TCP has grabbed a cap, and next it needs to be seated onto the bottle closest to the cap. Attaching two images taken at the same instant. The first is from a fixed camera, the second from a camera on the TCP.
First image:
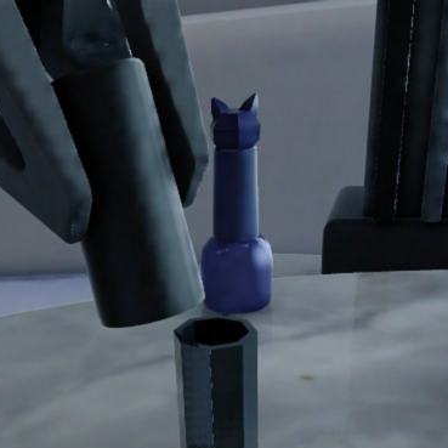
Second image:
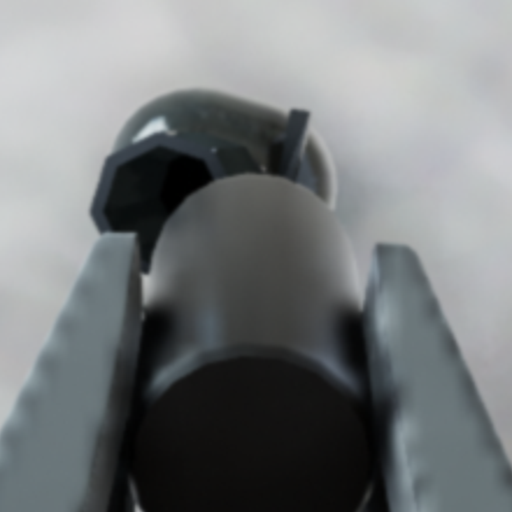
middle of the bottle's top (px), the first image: [214, 330]
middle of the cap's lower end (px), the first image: [152, 309]
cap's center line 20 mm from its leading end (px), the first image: [125, 207]
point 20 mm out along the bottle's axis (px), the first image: [212, 230]
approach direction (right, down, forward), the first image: [0.10, 0.89, 0.44]
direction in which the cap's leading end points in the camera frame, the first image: [0.27, 0.93, 0.25]
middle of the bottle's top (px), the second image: [164, 207]
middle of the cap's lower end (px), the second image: [253, 270]
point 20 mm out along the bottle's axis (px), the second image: [131, 216]
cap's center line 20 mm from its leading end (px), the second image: [253, 342]
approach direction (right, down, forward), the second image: [0.05, -0.11, 0.99]
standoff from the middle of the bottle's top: 5.1 mm
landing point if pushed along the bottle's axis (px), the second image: [258, 266]
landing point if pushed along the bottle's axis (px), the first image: [154, 333]
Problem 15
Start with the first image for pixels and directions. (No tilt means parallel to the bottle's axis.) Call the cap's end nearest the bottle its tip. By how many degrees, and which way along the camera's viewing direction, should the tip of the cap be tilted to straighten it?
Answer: 9.5° away from the camera
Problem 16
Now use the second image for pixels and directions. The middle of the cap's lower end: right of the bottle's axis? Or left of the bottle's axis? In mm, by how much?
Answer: right, 9.9 mm
